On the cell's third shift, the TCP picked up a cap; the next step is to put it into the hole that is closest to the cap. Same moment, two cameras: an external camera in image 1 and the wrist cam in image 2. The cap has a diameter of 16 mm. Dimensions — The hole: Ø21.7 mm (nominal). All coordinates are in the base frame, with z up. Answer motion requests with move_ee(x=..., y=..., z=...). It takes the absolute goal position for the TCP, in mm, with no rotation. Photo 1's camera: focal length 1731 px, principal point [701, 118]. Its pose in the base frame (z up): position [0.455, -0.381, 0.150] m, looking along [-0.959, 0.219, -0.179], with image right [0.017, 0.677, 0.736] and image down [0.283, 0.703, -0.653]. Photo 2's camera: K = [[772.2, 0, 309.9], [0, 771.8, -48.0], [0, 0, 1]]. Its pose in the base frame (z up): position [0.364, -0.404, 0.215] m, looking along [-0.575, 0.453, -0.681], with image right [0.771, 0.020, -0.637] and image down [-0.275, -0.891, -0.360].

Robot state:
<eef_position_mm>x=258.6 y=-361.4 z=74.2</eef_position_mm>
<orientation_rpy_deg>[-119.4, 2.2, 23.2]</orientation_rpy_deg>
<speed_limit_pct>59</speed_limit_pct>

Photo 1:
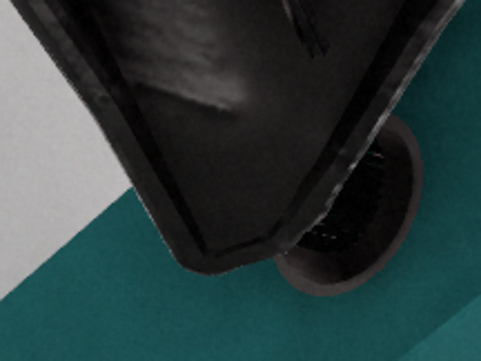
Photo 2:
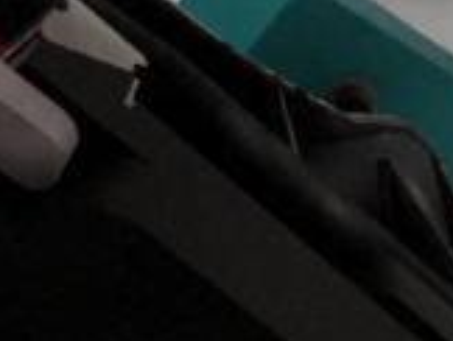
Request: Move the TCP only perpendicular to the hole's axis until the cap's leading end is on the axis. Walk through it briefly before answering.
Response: Now at x=258.6 y=-361.4 z=74.2
Move by x=-0.6 y=-0.5 z=-1.7
x: 258.6 - 0.6 = 258.0
y: -361.4 - 0.5 = -361.9
z: 74.2 - 1.7 = 72.5
So: move_ee(x=258.0, y=-361.9, z=72.5)

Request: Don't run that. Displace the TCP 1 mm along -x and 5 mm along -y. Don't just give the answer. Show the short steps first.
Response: Now at x=258.6 y=-361.4 z=74.2
Move by x=-1.0 y=-5.0 z=0.0
x: 258.6 - 1.0 = 257.6
y: -361.4 - 5.0 = -366.4
z: 74.2 + 0.0 = 74.2
So: move_ee(x=257.6, y=-366.4, z=74.2)
